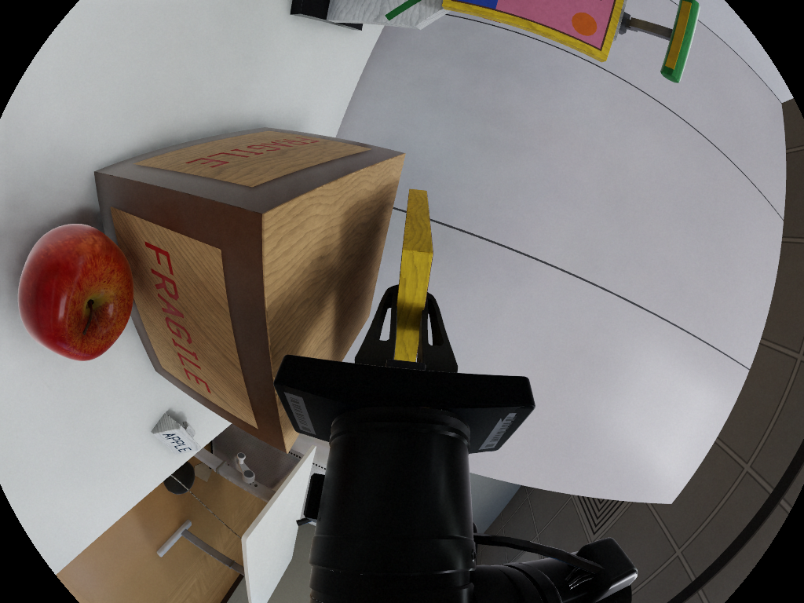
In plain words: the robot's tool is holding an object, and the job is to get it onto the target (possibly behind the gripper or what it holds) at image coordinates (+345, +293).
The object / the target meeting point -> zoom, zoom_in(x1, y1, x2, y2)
zoom_in(170, 20, 670, 520)
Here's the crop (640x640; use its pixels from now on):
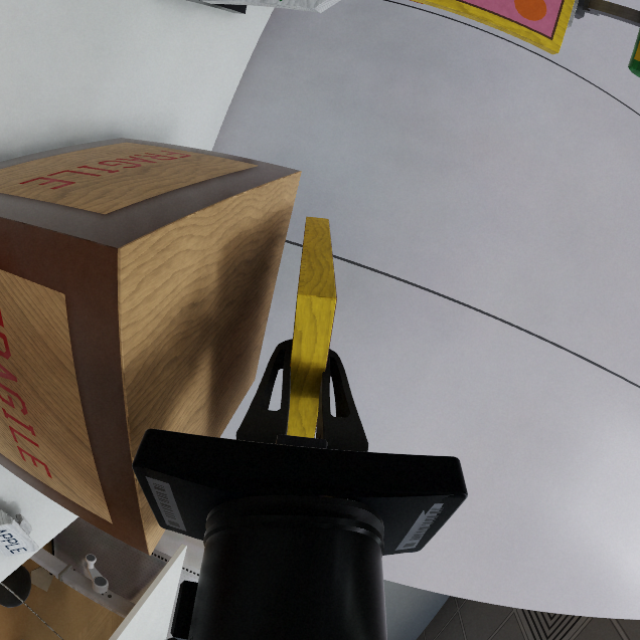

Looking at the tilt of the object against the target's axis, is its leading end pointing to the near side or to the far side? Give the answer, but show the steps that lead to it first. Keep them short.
If it were straight, the object would be seen about 84° from end-on
It's seen about 90° from end-on
Its tail end leans 90 - 84 = 6° to the far side, so its leading end points to the near side
=> Near side

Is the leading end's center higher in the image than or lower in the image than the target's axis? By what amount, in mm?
Higher, 2.8 mm

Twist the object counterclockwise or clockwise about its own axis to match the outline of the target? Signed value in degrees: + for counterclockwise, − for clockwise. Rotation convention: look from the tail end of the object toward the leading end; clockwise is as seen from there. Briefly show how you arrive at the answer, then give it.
Across its leading end, its midline runs from [282, 455] to [302, 244]
Matched to the target, that would run from [282, 454] to [302, 244]
So it's rolled about 1° clockwise
=> 1

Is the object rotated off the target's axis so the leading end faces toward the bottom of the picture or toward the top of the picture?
Down

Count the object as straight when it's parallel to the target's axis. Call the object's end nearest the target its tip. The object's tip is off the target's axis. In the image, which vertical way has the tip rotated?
Down

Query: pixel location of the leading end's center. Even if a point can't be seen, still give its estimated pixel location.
[290, 369]

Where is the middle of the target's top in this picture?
[223, 350]

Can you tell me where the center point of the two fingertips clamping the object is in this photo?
[307, 350]

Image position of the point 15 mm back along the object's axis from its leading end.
[313, 372]

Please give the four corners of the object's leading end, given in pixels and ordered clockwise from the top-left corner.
[306, 216], [287, 402], [275, 525], [297, 294]

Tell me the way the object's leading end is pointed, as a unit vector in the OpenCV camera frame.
[-0.99, -0.10, -0.01]

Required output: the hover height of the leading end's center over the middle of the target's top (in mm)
40.9 mm

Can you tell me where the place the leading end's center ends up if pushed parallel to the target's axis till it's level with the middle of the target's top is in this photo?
[233, 349]

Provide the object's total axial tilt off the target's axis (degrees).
15 degrees
